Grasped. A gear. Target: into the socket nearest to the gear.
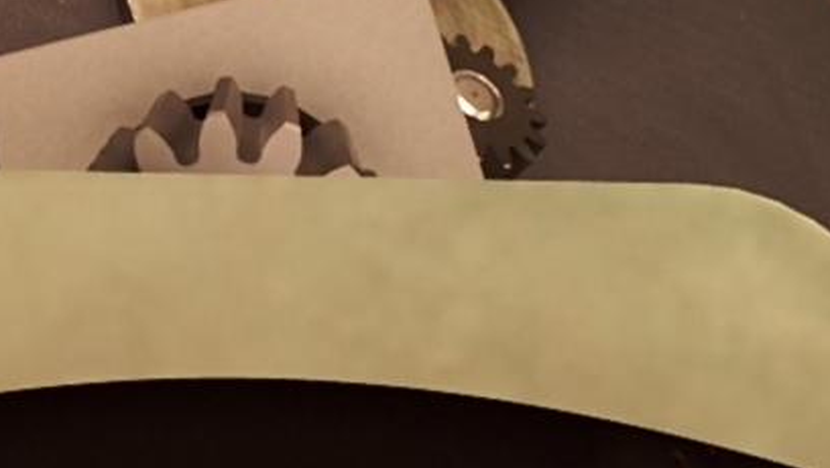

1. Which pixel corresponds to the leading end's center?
[233, 228]
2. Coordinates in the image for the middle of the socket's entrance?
[231, 244]
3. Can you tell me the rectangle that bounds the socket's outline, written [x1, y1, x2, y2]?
[81, 92, 385, 409]
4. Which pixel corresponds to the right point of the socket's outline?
[385, 244]
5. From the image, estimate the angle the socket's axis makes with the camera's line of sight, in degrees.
4°
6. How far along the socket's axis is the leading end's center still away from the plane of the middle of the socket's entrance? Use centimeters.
Unclear from nearly end-on: roughly 0.3 to 1.9 cm. A side view would help.
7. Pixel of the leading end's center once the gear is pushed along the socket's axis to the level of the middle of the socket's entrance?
[234, 225]
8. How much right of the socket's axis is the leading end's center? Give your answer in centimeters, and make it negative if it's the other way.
0.0
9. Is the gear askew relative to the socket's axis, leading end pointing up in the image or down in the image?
Up
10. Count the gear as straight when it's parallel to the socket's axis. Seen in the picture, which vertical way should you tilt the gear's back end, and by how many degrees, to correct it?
Up, 15°
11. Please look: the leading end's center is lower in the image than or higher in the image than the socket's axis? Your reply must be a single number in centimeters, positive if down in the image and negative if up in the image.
-0.3
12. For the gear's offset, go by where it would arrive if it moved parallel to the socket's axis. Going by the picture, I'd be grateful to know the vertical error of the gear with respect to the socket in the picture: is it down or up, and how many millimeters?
Up, 3 mm
